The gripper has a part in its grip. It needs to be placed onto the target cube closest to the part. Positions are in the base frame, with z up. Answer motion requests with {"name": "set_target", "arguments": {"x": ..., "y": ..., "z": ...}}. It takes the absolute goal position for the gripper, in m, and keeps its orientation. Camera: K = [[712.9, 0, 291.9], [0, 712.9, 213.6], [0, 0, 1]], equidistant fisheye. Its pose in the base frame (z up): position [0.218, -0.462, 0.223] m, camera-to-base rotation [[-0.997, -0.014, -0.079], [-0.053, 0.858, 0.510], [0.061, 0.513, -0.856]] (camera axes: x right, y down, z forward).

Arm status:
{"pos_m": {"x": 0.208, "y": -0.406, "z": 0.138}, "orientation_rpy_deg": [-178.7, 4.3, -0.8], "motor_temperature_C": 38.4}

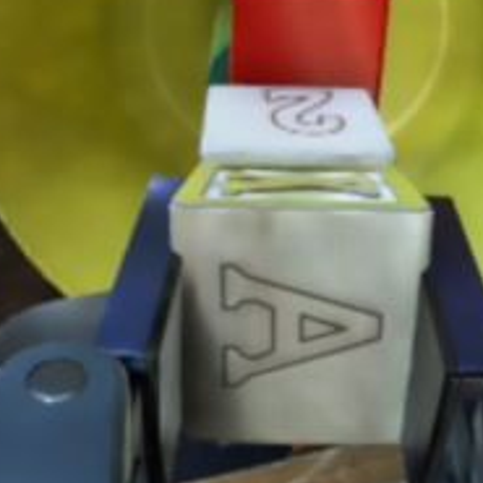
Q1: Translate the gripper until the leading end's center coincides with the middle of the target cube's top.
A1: {"name": "set_target", "arguments": {"x": 0.208, "y": -0.406, "z": 0.132}}
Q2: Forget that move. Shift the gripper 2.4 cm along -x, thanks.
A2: {"name": "set_target", "arguments": {"x": 0.184, "y": -0.406, "z": 0.138}}
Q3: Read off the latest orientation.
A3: [-178.7, 4.3, -0.8]
